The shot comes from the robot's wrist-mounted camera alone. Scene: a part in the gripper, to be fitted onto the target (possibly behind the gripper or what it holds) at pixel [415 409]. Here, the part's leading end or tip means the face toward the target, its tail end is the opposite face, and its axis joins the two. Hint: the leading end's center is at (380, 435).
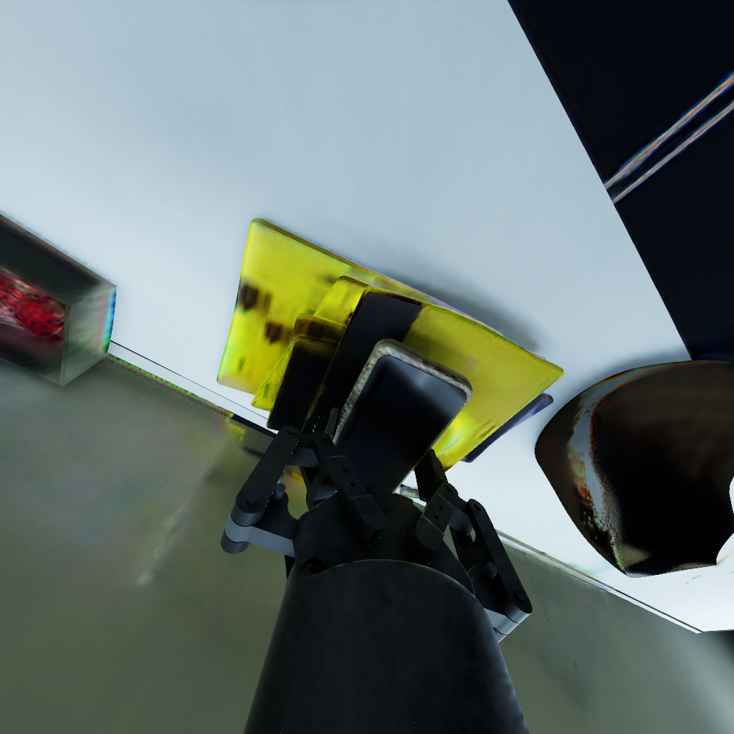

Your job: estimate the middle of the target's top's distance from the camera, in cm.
23.9 cm

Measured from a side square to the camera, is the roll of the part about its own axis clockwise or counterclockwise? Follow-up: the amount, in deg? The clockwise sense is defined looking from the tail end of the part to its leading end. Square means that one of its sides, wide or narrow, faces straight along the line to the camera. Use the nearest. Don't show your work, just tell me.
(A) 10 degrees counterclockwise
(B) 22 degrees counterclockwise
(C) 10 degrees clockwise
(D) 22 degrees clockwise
D

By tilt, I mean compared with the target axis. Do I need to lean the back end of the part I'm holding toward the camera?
No.

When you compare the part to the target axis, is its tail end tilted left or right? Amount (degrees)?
left, 3 degrees

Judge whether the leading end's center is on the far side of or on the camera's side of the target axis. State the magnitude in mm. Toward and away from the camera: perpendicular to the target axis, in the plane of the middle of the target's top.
camera's side, 8.0 mm

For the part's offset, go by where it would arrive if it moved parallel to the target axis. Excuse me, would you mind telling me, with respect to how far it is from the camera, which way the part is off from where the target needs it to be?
Too near the camera

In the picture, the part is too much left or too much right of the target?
Too much left

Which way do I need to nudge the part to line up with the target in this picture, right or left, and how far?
Right, 32.3 mm

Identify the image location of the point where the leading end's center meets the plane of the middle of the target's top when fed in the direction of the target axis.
(379, 406)

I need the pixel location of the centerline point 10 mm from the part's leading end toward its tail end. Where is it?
(379, 444)

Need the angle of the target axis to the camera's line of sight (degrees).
48 degrees
